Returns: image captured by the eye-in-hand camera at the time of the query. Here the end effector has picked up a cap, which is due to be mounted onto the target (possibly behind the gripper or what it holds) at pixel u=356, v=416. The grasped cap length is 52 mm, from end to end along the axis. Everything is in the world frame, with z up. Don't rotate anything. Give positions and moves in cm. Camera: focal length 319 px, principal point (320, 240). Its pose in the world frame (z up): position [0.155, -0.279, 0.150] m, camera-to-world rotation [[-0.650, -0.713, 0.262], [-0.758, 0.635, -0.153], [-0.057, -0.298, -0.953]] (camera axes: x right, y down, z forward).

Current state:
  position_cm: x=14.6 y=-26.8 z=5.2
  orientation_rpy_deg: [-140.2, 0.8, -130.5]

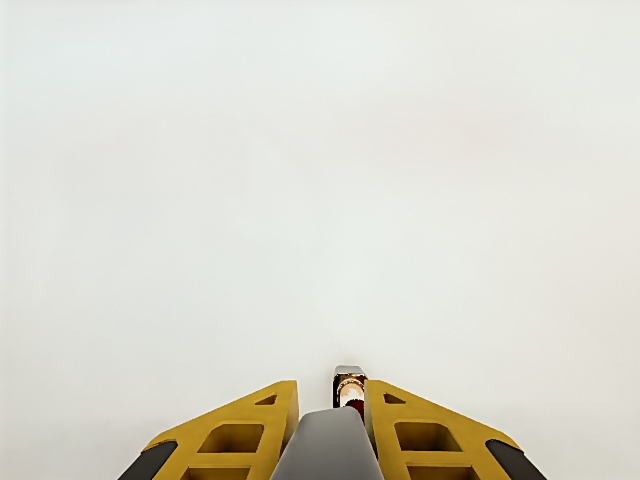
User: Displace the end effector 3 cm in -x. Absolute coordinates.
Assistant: x=11.6 y=-26.8 z=5.2
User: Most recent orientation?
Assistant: [-140.2, 0.8, -130.5]
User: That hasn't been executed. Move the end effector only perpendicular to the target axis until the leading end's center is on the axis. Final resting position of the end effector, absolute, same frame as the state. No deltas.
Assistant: x=14.4 y=-27.4 z=5.2
